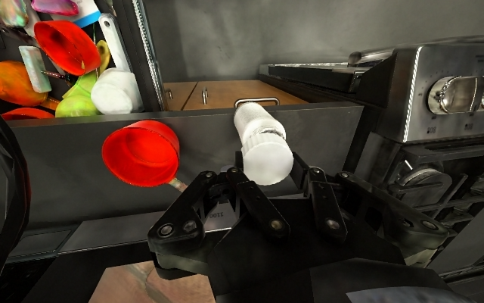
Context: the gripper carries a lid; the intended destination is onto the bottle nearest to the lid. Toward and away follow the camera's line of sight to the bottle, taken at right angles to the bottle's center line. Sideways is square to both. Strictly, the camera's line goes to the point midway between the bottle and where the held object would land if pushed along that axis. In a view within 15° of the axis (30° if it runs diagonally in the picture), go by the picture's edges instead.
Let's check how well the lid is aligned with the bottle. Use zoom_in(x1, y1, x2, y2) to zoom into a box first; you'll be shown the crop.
zoom_in(220, 100, 320, 200)
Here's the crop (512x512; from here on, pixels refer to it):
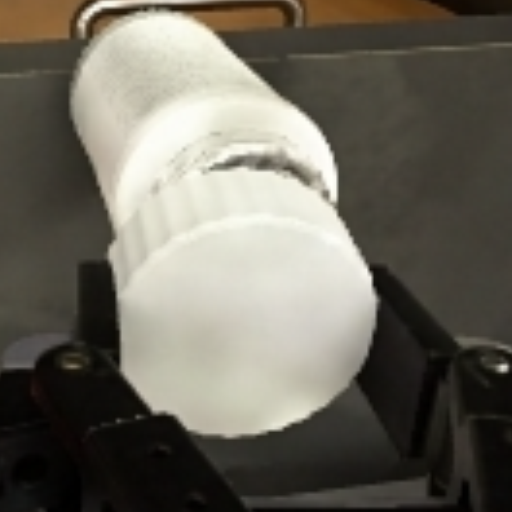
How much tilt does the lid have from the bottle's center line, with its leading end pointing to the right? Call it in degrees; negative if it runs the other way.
+6
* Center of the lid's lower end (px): [227, 282]
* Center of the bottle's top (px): [246, 234]
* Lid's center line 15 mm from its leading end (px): [240, 324]
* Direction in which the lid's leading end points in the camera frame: [-0.05, -0.51, 0.86]
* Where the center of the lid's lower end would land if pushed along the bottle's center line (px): [211, 254]
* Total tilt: 6°
